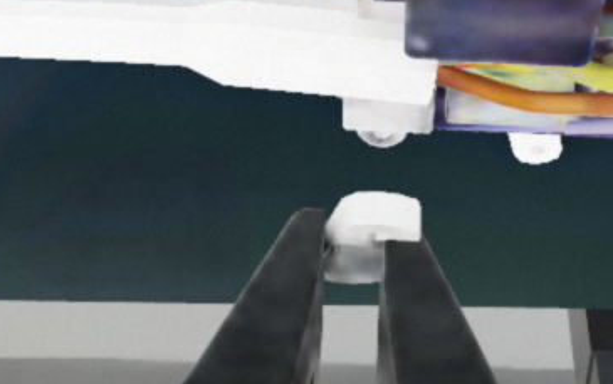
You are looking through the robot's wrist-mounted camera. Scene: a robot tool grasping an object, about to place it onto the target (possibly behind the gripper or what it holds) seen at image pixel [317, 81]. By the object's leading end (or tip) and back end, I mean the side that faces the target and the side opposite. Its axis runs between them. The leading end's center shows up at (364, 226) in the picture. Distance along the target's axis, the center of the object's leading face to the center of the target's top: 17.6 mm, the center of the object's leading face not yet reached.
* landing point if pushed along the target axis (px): (372, 89)

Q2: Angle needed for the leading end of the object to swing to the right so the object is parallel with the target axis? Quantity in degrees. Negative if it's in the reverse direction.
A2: 1

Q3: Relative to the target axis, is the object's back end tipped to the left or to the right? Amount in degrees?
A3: right, 1°
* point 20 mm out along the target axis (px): (298, 239)

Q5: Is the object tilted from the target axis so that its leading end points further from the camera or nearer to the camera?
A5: nearer

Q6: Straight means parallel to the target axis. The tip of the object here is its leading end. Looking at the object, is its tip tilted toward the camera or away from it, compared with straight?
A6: toward
